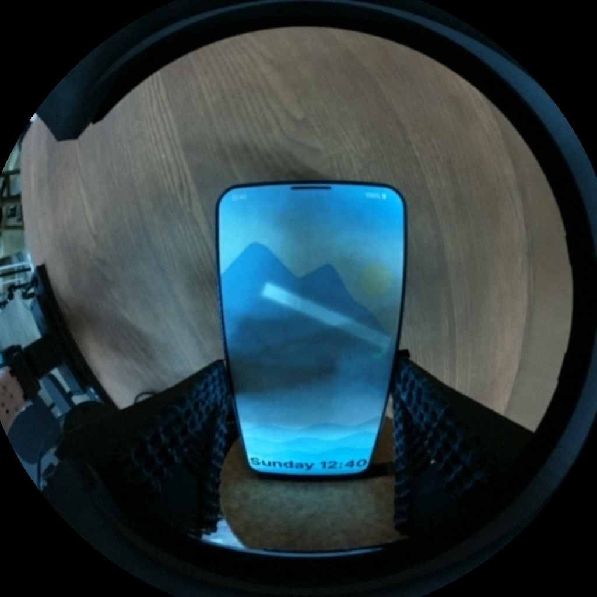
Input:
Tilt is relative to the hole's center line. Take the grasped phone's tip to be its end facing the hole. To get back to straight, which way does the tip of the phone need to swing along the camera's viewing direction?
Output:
Away from the camera
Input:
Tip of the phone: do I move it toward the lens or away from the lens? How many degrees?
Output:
Away from the lens, 7°
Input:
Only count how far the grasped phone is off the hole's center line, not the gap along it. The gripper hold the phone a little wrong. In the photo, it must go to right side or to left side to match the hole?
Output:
Right side
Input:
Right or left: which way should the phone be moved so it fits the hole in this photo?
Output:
right
